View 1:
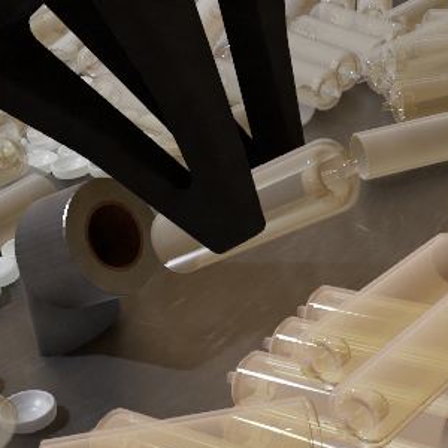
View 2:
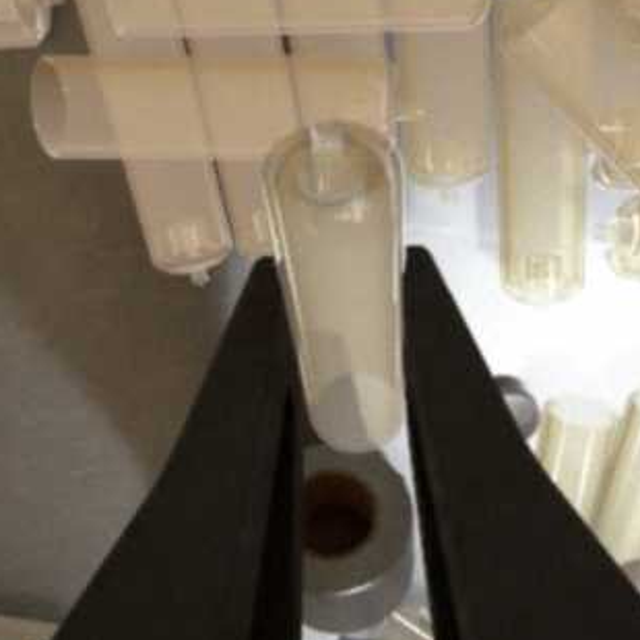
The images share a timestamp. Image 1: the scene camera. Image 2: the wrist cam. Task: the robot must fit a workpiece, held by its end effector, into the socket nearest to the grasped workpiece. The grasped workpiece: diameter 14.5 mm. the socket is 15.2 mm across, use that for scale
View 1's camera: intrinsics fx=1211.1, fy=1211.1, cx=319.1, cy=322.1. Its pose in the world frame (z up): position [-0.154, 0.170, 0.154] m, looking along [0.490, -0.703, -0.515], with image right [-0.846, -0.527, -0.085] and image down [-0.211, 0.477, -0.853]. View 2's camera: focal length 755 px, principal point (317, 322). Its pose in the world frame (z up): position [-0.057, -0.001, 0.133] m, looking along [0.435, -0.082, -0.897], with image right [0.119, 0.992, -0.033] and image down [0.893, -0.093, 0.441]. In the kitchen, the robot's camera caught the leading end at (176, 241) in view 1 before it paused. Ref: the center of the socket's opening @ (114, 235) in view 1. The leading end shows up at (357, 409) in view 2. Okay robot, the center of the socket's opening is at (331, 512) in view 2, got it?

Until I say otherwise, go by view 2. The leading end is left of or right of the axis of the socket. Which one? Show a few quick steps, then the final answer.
Leading end at (357, 409), socket at (331, 512)
Gap along the axis ≈ 25.8 mm
Pushed straight in, it lands at (366, 489)
Its miss has a component of 38.9 px right
Scale that way ≈ 5.75 px/mm
Offset = 38.9 / 5.75 = 6.8 mm
Answer: Right
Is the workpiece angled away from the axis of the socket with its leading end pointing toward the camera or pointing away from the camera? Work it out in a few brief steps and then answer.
If it were straight, the workpiece would be seen about 33° from end-on
It's seen about 29° from end-on
Its tail end leans 33 - 29 = 4° toward the camera, so its leading end points away from the camera
Answer: Away
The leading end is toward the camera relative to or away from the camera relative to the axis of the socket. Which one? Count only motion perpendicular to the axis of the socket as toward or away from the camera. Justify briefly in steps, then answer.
View 2: leading end at (357, 409), socket at (331, 512)
View 1: leading end at (176, 241), socket at (114, 235)
Let g be the gap along the axis, d the offset away from view 2's camera, and s the offset to the right in view 2
s ≈ 6.8 mm
In view 2 it looks 13.8 mm out along the axis: 0.43 g + 0.9 d - 0.05 s = 13.8
In view 1 it looks 12.2 mm out along the axis: 0.64 g + 0.23 d - 0.74 s = 12.2
Solving: g = 25.7 mm, d = 3.4 mm
Answer: Away
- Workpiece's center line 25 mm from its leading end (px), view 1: (252, 209)
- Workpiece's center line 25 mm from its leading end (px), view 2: (346, 311)
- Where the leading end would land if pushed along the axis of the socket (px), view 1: (104, 263)
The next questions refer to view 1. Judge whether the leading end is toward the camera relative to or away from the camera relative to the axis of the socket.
Toward
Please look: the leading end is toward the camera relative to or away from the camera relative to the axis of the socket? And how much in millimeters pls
Toward, 5.4 mm
